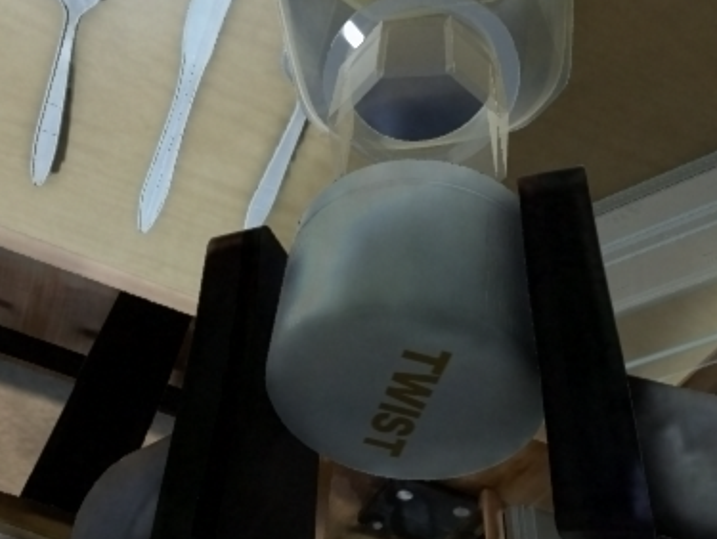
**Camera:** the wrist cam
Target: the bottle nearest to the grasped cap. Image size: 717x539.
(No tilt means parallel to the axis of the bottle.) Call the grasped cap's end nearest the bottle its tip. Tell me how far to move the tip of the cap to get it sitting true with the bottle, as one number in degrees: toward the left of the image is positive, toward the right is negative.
3°

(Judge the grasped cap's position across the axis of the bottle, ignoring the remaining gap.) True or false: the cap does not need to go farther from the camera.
True

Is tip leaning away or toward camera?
toward

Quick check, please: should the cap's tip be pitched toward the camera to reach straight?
No

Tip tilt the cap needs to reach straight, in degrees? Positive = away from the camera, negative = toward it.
+3°
